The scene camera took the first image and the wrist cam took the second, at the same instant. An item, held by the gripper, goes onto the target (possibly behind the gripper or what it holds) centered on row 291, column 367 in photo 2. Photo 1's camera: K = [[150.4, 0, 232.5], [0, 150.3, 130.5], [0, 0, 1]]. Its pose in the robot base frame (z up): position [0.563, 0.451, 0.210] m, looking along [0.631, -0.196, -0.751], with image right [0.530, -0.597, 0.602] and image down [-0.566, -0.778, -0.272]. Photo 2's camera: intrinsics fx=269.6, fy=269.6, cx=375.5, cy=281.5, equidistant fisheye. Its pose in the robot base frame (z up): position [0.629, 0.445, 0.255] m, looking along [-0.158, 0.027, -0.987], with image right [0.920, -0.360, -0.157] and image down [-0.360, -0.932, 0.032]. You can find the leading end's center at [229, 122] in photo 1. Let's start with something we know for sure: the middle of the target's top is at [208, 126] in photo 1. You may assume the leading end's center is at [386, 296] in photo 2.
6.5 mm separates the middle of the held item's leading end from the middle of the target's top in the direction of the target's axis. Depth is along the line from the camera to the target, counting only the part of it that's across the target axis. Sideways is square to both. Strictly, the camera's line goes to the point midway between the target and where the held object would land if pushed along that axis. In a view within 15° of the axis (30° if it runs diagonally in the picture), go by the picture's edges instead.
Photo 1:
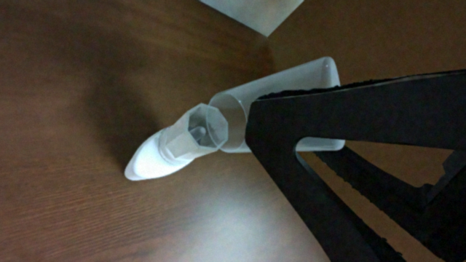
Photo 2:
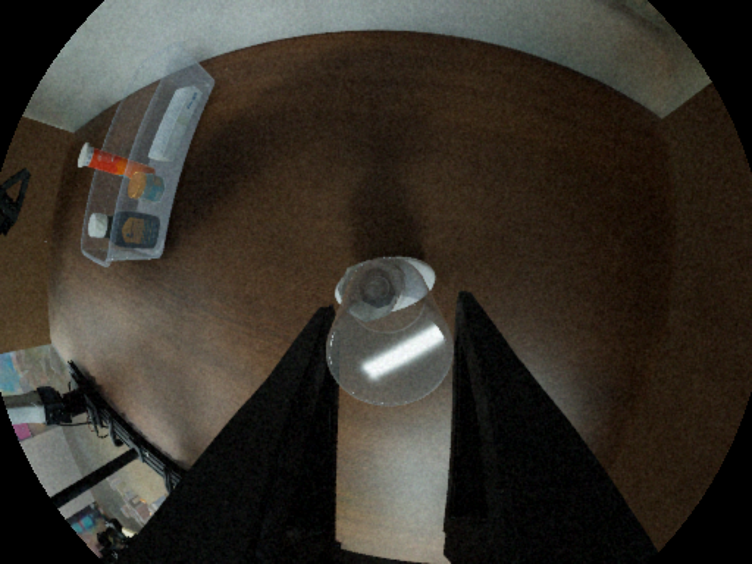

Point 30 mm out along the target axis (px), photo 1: [248, 102]
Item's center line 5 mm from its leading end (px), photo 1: [237, 120]
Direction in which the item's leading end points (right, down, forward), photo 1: [-0.75, 0.09, 0.65]
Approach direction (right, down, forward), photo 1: [-0.60, 0.27, 0.75]
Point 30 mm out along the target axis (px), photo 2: [349, 297]
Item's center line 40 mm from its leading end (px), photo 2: [389, 346]
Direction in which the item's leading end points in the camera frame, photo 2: [0.02, -0.25, 0.97]
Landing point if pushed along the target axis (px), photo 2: [388, 295]
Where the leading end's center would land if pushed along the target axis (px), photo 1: [222, 125]
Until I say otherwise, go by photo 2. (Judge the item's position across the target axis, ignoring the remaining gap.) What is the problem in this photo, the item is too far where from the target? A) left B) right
B
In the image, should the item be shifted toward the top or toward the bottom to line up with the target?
Toward the top
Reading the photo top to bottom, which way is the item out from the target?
Toward the bottom
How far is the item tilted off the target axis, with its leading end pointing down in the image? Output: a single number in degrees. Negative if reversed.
-13
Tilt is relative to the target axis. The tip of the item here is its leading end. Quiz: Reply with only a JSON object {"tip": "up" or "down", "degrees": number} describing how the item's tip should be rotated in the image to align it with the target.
{"tip": "down", "degrees": 13}
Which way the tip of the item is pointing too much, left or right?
It points too much to the left.
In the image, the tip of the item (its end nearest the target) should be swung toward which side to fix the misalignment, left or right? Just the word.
right
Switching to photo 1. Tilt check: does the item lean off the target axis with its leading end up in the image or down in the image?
Up
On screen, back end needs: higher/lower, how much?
Higher, 14°
